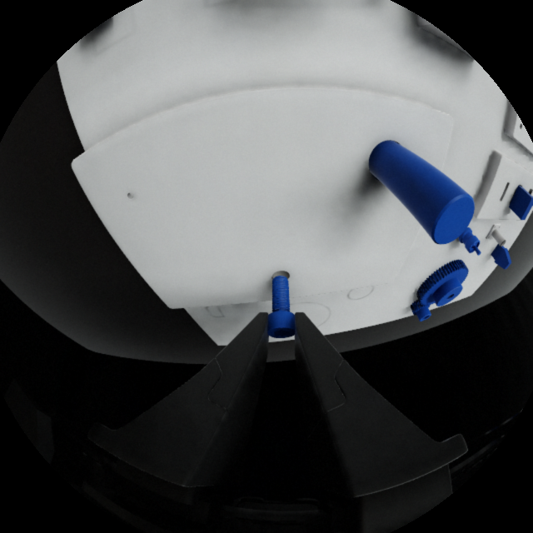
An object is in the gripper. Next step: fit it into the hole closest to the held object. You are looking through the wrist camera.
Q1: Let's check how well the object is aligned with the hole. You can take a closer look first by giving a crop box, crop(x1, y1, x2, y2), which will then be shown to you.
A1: crop(210, 240, 310, 340)
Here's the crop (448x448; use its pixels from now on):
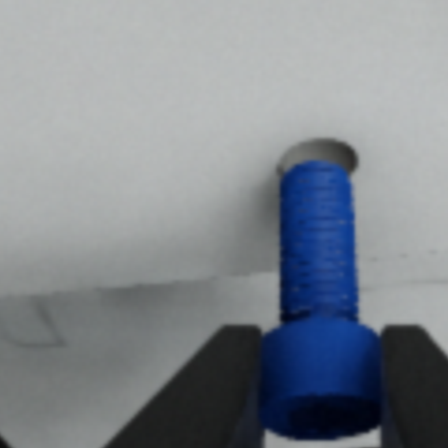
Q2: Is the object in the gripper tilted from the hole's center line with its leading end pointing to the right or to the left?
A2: Right
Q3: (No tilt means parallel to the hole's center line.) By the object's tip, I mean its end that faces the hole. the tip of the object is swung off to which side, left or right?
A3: right
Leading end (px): (315, 183)
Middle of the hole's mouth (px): (317, 165)
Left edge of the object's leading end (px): (279, 185)
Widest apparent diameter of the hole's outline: 79 px
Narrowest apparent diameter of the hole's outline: 48 px
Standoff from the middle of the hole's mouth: 2 mm
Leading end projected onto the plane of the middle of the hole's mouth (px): (313, 166)
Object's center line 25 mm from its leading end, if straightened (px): (341, 387)
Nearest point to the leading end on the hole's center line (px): (320, 182)
